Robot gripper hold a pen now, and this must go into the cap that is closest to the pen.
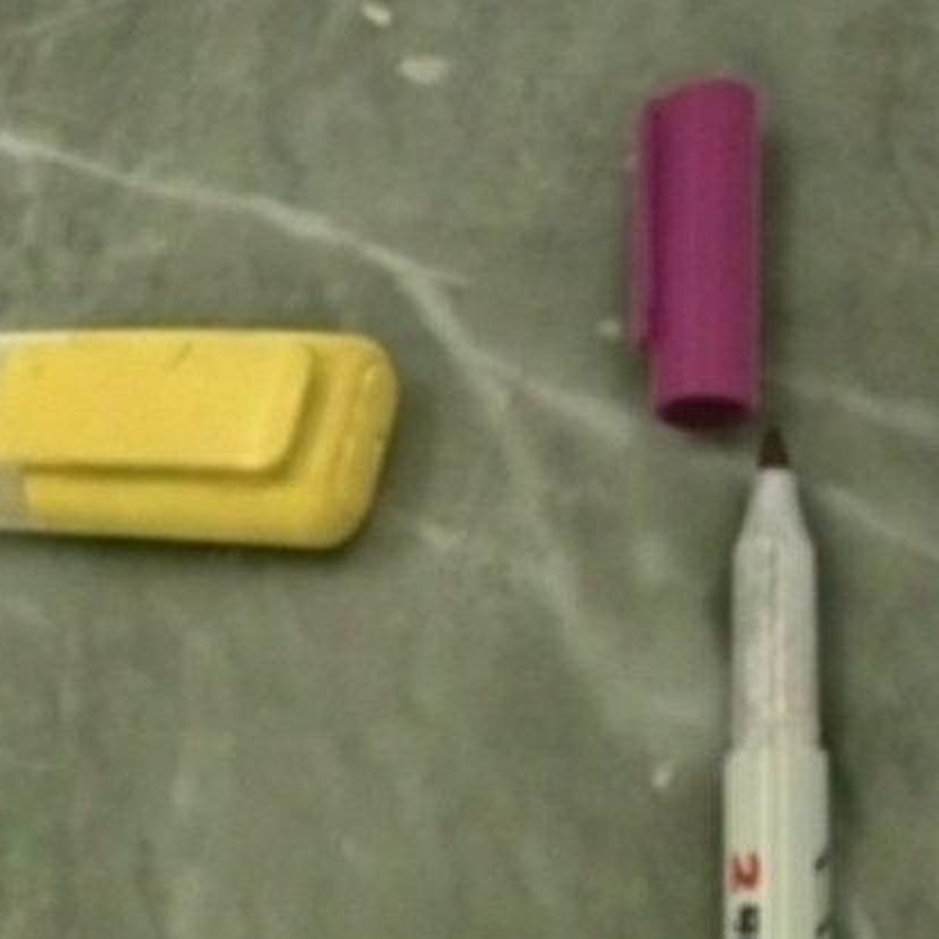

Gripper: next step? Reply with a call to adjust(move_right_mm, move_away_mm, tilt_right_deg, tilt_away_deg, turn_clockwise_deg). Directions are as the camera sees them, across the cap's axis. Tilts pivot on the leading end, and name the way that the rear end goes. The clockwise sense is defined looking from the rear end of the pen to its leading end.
adjust(-7.2, 0.3, 1, 0, 0)

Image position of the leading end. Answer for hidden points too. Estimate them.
(773, 427)

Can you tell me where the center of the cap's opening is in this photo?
(704, 413)

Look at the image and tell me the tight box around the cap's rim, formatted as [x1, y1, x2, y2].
[659, 395, 749, 430]

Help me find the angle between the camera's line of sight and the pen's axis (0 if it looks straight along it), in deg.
67

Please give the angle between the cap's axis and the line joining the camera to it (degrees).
66

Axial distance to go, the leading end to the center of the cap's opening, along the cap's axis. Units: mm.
1.9 mm

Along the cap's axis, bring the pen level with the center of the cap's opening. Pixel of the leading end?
(773, 411)
